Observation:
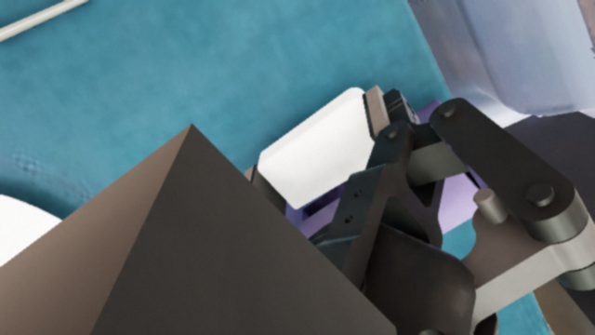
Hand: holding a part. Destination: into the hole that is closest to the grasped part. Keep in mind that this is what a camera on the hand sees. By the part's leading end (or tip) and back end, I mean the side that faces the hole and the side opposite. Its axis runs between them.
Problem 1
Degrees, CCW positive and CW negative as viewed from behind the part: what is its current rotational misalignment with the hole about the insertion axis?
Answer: -7°
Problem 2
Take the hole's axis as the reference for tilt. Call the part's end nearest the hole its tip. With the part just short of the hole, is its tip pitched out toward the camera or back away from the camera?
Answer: Back away from the camera
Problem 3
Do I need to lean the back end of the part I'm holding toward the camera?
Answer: No.
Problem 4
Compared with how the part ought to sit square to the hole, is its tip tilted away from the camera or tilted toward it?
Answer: Away from the camera
